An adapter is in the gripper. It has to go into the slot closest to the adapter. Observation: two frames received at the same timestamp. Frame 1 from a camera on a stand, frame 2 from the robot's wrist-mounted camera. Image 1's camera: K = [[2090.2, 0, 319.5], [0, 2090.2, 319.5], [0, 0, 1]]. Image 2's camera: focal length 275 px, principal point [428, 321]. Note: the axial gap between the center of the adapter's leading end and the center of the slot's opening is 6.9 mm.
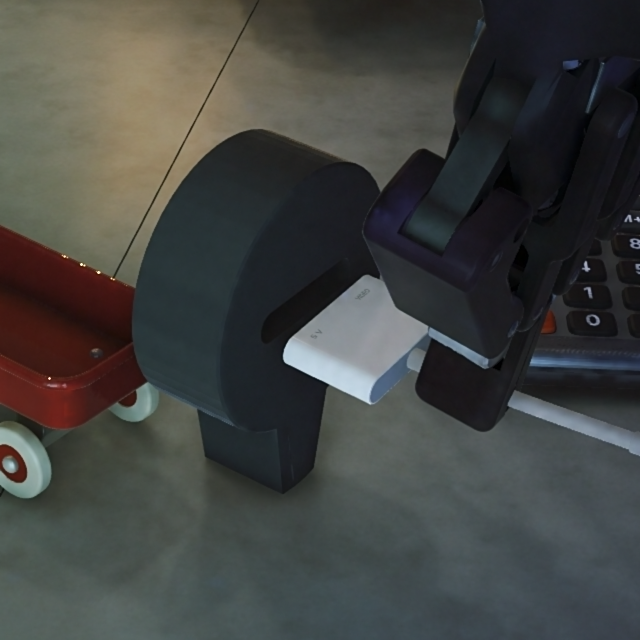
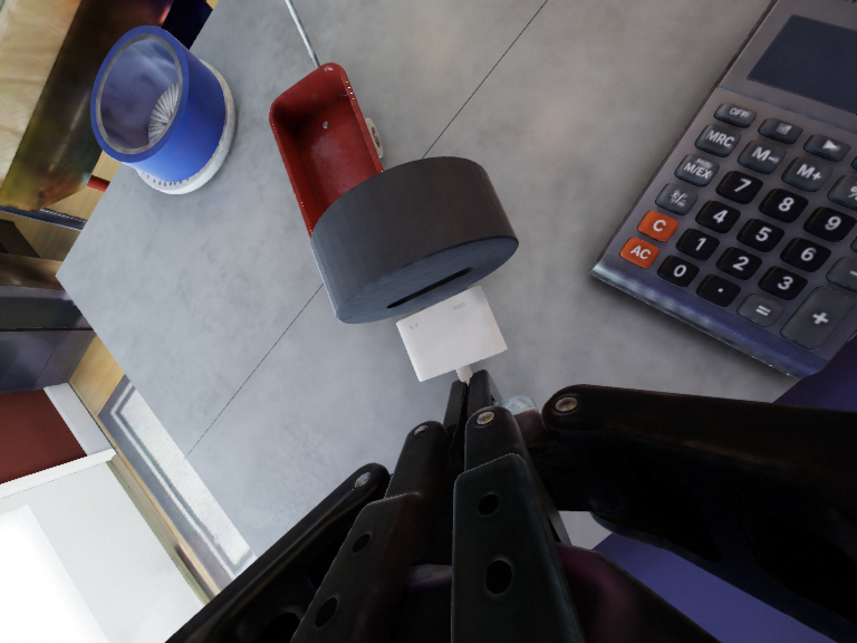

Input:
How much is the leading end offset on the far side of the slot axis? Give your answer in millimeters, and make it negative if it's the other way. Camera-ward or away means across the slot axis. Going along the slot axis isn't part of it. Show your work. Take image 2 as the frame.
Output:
Image 2: leading end at [436, 305], slot at [429, 288]
Image 1: leading end at [327, 317], slot at [306, 300]
Let g be the gap along the axis, d the offset away from image 2's camera, and s the offset to the right in image 2
s ≈ 0.1 mm
In image 2 it looks 7.2 mm out along the axis: 0.98 g + 0.21 d = 7.2
In image 1 it looks 2.1 mm across the axis (down is positive): 0.88 d - 0.47 s = 2.1
Solving: g = 6.8 mm, d = 2.4 mm
So: 2.4

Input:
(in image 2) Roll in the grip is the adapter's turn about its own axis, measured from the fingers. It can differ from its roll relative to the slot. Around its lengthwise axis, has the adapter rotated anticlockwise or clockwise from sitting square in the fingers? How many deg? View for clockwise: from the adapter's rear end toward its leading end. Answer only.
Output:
3° anticlockwise

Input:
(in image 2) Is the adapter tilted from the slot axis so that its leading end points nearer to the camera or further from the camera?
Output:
nearer

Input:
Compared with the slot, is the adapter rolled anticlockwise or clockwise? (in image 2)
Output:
anticlockwise
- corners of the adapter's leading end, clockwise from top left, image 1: [283, 343], [370, 269], [369, 293], [283, 368]
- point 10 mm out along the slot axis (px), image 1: [338, 313]
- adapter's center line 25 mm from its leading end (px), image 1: [409, 356]
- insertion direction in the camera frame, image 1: [-0.82, -0.35, 0.46]
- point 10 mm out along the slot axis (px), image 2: [438, 311]
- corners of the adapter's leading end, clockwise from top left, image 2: [393, 323], [478, 284], [481, 286], [401, 322]
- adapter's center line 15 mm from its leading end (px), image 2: [450, 339]
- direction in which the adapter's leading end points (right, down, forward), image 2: [-0.38, -0.92, 0.08]
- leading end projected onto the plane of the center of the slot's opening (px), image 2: [430, 289]
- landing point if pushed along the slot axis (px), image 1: [305, 308]
